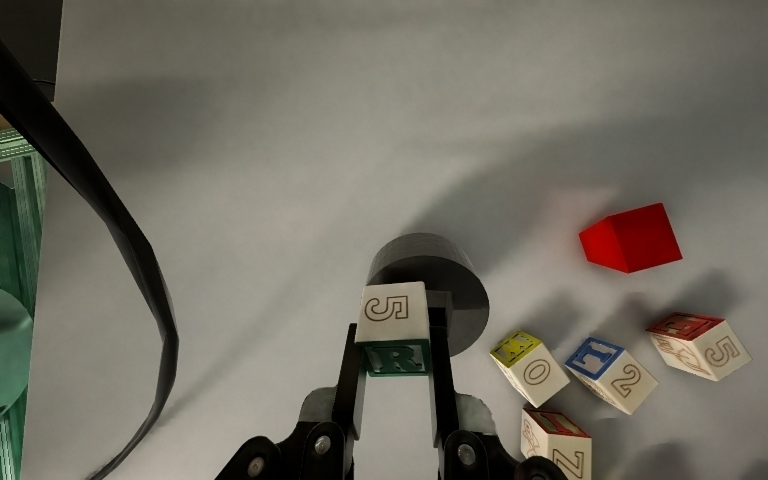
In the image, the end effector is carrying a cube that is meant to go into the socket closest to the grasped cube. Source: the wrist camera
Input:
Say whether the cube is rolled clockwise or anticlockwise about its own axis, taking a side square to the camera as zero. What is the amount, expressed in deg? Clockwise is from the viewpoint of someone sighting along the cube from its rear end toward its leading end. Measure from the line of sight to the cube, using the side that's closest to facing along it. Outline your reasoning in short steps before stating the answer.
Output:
Across its leading end, its midline runs from x=369, y=304 to x=426, y=300
Square to the camera, that would run from x=368, y=301 to x=426, y=304
So it's rolled about 10° anticlockwise
Answer: 10 deg anticlockwise
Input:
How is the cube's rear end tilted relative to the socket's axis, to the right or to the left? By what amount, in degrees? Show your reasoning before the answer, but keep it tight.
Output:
Leading end at x=397, y=302
30 mm back along its center line: x=395, y=358
If it were straight, that would be at x=395, y=346
The difference has a component of 0.7 px to the left
At about 2.39 px/mm, that's 0.7 / 2.39 = 0.3 mm
Its rear end leans asin(0.3 / 30) = 1° that way, so its leading end points to the right
Answer: 1 deg left
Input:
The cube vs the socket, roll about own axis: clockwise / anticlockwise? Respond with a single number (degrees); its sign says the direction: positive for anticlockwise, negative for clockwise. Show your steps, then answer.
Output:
Across its leading end, its midline runs from x=369, y=304 to x=426, y=300
Matched to the socket, that would run from x=368, y=301 to x=426, y=304
So it's rolled about 11° anticlockwise
Answer: +11
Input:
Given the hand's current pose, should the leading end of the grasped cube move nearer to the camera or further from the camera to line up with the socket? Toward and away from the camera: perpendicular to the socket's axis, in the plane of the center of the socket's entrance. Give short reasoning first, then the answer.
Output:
Leading end at x=397, y=302, socket at x=423, y=314
Gap along the axis ≈ 6.9 mm
Pushed straight in, it lands at x=397, y=295
Its miss has a component of 19.0 px nearer to the camera
Scale that way ≈ 1.52 px/mm
Offset = 19.0 / 1.52 = 12.5 mm
Answer: Further
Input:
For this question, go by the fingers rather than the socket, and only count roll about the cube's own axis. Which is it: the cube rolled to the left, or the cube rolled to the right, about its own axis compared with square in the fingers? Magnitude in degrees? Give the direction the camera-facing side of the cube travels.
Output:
8 deg left
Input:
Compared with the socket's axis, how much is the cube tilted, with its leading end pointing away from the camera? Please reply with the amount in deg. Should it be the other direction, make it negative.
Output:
-15
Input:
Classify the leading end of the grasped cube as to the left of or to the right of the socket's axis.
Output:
Left
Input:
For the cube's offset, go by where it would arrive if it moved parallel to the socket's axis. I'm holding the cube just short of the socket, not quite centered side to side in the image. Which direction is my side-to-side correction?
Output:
Rightward.
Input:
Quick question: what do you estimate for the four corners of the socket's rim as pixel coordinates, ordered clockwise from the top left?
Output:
x=395, y=288, x=456, y=291, x=449, y=338, x=393, y=334
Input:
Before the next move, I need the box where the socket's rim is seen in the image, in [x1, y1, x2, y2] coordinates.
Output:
[393, 288, 456, 338]
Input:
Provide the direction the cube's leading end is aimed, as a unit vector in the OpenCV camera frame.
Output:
[0.07, -0.60, 0.80]
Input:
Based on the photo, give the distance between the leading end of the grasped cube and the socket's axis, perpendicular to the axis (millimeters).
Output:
18.6
